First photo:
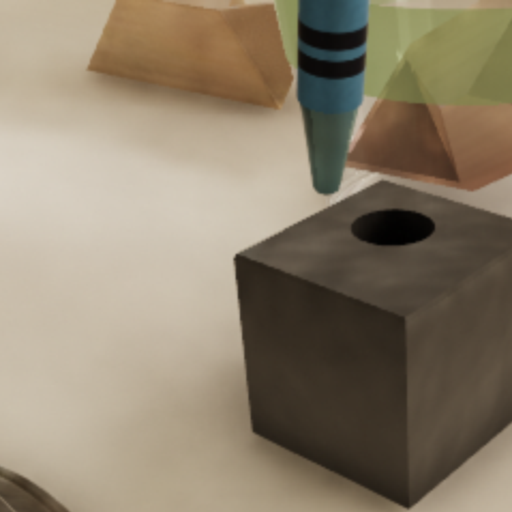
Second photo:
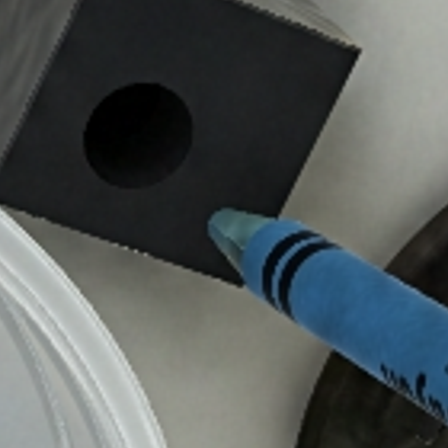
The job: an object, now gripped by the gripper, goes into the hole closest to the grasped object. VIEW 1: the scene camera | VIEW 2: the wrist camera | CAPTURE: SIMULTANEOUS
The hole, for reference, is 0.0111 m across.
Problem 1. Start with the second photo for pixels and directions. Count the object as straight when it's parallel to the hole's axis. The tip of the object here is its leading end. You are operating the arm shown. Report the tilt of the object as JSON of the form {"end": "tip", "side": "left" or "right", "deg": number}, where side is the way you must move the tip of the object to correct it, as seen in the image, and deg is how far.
{"end": "tip", "side": "right", "deg": 8}
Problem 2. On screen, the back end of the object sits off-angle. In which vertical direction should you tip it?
Down
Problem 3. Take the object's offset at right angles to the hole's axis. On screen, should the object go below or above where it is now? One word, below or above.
above
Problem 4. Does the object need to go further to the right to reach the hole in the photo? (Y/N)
N
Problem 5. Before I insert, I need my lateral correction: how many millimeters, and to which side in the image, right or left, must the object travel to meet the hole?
6.2 mm, left
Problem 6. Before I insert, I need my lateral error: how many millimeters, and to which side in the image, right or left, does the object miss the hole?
6.2 mm, right
